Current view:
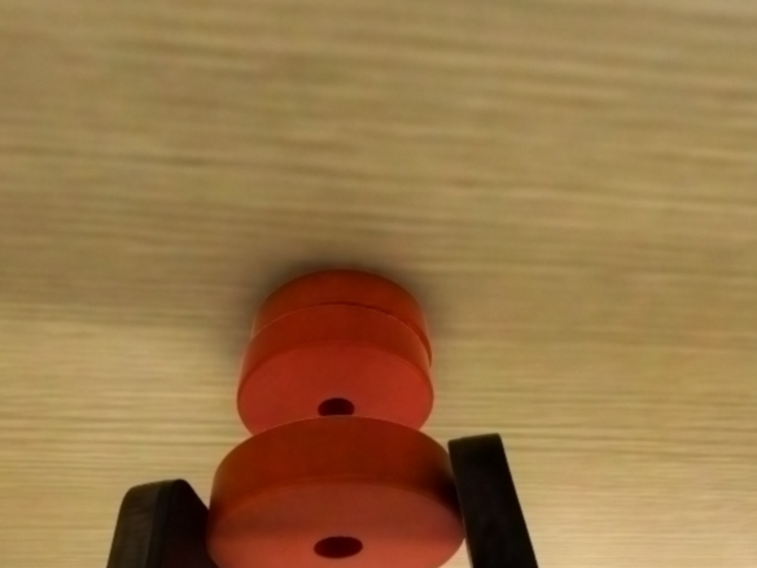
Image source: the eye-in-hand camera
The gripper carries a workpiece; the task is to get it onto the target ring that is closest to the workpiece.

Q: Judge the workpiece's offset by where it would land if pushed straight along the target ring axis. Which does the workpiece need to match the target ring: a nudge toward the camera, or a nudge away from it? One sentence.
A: It needs a nudge away from the camera.
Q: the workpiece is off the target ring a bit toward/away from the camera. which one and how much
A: toward, 9.3 mm
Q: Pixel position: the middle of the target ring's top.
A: [336, 409]
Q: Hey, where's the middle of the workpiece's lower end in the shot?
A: [335, 484]
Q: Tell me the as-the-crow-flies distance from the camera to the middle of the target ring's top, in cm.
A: 11.6 cm
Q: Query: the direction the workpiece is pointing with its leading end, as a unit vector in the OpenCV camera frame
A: [-0.06, -0.69, 0.72]
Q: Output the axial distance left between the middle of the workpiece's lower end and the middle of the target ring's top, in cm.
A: 2.06
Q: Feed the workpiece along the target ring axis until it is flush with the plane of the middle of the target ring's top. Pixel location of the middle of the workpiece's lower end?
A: [334, 377]
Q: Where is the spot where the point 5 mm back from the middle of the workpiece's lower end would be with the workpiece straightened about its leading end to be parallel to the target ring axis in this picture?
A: [336, 515]
